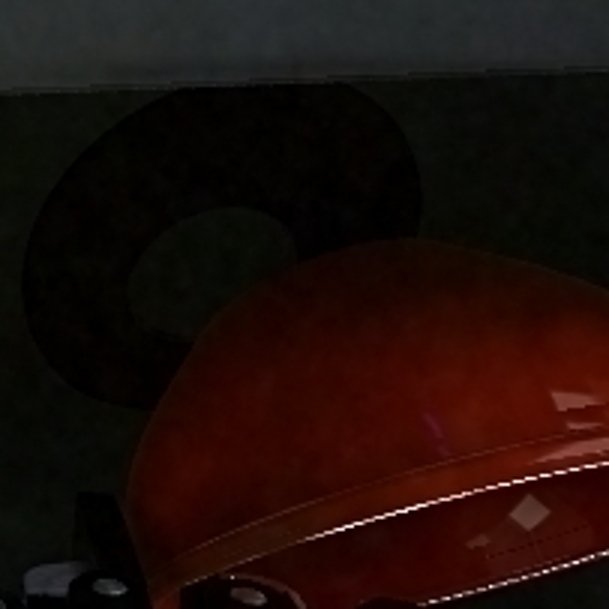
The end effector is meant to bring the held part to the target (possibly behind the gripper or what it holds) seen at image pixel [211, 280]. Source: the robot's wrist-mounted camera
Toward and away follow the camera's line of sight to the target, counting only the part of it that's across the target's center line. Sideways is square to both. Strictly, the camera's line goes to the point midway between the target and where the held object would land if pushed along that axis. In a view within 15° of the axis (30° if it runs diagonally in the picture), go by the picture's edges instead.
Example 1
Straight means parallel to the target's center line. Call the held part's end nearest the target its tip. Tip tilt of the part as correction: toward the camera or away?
As correction, the tip should be tilted 18° away from the camera.

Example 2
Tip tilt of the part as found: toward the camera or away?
As found, the tip is tilted 18° toward the camera.

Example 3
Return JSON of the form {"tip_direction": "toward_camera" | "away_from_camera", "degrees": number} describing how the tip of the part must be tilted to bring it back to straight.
{"tip_direction": "away_from_camera", "degrees": 18}

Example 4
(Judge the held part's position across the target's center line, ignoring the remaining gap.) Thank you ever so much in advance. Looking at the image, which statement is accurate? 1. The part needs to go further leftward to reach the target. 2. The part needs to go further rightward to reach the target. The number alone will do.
1

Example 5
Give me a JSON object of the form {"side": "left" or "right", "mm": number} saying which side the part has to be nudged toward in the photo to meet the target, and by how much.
{"side": "left", "mm": 16.7}
